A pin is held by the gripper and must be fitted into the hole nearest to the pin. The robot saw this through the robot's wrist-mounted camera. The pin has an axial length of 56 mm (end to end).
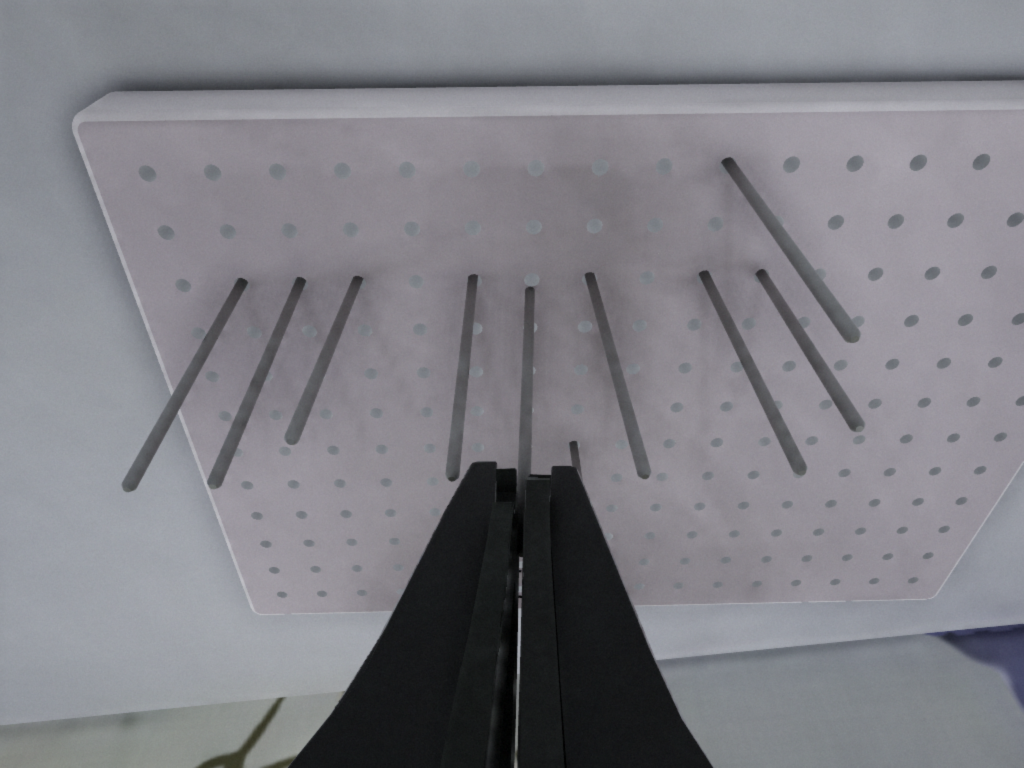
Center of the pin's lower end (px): (530, 289)

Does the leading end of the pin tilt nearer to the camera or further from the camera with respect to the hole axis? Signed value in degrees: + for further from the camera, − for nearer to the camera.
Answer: -1
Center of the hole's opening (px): (531, 279)
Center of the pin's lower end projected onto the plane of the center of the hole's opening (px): (529, 287)

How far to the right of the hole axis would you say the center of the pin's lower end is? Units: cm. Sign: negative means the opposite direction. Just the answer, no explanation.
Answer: -0.05
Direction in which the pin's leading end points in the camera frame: [0.04, -0.63, 0.77]
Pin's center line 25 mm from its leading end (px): (527, 380)
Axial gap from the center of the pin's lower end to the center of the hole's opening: 0.04 cm

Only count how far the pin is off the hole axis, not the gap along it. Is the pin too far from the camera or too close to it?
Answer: Too far from the camera, by 1.6 mm.
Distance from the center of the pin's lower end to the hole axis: 0.16 cm
